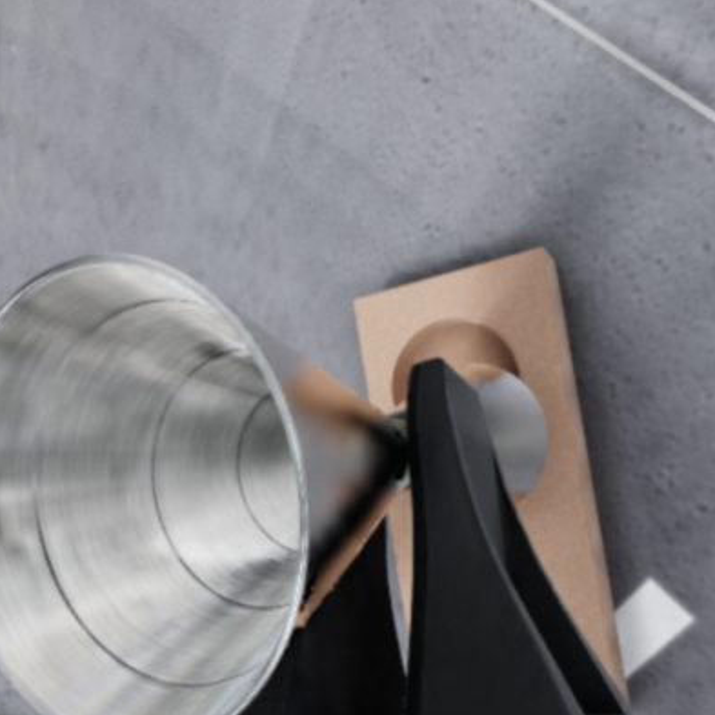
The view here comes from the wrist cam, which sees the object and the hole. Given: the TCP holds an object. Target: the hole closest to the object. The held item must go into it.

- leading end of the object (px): (471, 440)
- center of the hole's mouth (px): (453, 386)
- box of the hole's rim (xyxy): [391, 317, 520, 454]
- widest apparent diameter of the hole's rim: 137 px
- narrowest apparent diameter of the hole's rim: 128 px
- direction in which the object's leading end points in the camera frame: [0.38, -0.04, 0.92]
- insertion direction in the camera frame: [0.38, -0.05, 0.92]
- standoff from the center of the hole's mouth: 33.4 mm
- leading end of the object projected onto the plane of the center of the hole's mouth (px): (503, 433)
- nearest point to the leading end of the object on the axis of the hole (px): (412, 384)
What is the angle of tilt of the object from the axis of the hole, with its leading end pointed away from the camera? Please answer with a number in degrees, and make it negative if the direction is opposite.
0
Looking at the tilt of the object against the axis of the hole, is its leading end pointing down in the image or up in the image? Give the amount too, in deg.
1 degree down
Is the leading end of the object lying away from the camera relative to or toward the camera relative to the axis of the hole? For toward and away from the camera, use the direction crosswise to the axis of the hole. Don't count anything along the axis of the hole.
toward
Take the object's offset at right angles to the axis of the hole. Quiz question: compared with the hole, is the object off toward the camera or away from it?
Toward it
